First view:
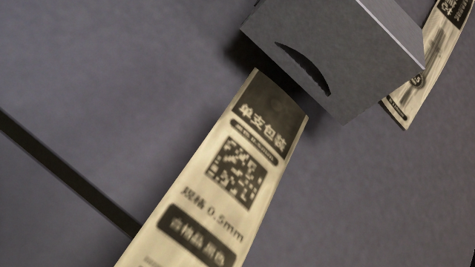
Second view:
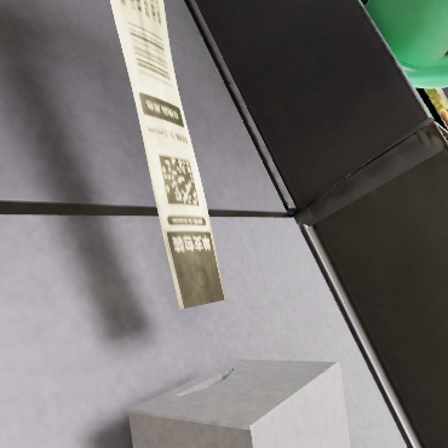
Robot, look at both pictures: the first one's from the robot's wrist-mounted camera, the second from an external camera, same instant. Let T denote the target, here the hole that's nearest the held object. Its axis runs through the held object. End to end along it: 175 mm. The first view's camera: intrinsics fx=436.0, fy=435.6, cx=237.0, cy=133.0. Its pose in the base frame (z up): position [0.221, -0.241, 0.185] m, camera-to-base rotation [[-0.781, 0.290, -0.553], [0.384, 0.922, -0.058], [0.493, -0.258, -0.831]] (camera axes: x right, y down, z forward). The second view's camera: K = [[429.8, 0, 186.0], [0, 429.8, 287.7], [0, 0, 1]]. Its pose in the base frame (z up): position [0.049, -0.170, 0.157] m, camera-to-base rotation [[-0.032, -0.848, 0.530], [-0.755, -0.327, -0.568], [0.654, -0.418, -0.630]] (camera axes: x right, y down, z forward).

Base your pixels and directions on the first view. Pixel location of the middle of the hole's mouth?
(306, 66)
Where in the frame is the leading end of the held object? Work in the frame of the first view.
(283, 92)
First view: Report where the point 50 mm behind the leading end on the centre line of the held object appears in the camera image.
(227, 191)
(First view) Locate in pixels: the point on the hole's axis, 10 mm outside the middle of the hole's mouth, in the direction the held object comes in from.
(301, 77)
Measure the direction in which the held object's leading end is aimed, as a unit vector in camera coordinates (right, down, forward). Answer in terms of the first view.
[0.37, -0.60, 0.71]
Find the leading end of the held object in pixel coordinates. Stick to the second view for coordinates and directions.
(206, 304)
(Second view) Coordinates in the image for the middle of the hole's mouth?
(212, 381)
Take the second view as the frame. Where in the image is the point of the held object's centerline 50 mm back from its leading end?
(175, 158)
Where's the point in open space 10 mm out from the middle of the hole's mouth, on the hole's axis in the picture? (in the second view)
(208, 351)
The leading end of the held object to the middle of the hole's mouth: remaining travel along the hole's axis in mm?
24.9 mm
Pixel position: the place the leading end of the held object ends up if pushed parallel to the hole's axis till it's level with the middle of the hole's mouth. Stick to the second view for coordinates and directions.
(216, 377)
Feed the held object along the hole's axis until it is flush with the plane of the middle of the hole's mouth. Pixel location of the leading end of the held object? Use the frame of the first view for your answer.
(296, 61)
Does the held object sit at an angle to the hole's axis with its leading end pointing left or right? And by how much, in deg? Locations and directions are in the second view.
Right, 4°
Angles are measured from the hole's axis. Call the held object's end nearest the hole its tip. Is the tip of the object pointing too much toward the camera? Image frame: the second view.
Yes
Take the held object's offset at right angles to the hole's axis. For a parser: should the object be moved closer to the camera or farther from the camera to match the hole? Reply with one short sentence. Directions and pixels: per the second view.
It should be moved closer to the camera.
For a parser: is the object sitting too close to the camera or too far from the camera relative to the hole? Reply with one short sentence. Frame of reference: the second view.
It is too far from the camera.
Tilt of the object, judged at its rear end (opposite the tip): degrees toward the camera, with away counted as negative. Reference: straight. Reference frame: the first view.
-5°
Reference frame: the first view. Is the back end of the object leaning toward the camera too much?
No
